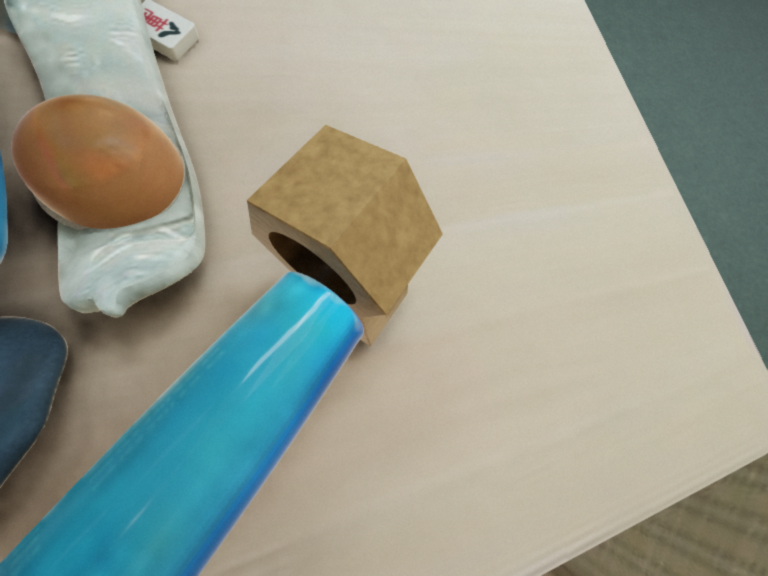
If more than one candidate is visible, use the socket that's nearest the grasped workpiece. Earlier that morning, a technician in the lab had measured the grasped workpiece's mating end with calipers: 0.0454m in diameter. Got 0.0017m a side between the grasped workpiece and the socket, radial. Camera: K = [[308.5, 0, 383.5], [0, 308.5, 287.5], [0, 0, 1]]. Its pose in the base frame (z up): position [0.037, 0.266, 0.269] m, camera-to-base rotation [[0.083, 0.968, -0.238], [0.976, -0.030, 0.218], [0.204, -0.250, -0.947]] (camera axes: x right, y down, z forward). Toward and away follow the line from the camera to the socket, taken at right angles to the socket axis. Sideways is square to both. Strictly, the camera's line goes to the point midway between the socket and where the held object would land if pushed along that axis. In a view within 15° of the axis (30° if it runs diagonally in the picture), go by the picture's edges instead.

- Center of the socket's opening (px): [312, 271]
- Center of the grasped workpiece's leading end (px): [325, 304]
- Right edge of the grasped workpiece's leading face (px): [362, 334]
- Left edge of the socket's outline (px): [268, 236]
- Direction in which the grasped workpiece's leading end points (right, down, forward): [0.54, -0.73, 0.43]
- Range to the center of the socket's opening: 14.5 cm
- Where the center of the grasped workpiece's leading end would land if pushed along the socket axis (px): [337, 288]

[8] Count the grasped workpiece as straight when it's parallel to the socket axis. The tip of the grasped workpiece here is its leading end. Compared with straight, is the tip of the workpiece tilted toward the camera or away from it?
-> The tip is tilted 7° away from the camera.

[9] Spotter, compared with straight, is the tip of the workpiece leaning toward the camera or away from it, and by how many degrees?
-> Away from the camera, 7°

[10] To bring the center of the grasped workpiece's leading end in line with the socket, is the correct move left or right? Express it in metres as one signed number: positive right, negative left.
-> -0.014

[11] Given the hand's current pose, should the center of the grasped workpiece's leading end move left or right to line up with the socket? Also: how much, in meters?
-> 0.014 m left

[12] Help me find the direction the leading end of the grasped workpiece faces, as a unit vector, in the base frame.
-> [-0.76, 0.64, -0.12]

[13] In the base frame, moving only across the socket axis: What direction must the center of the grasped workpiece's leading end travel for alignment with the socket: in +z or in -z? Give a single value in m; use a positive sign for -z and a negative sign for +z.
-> 0.002

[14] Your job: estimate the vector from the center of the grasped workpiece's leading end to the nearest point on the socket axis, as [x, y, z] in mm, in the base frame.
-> [-9.1, -10.9, -1.8]

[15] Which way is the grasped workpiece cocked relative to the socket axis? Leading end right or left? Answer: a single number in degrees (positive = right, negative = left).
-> 1
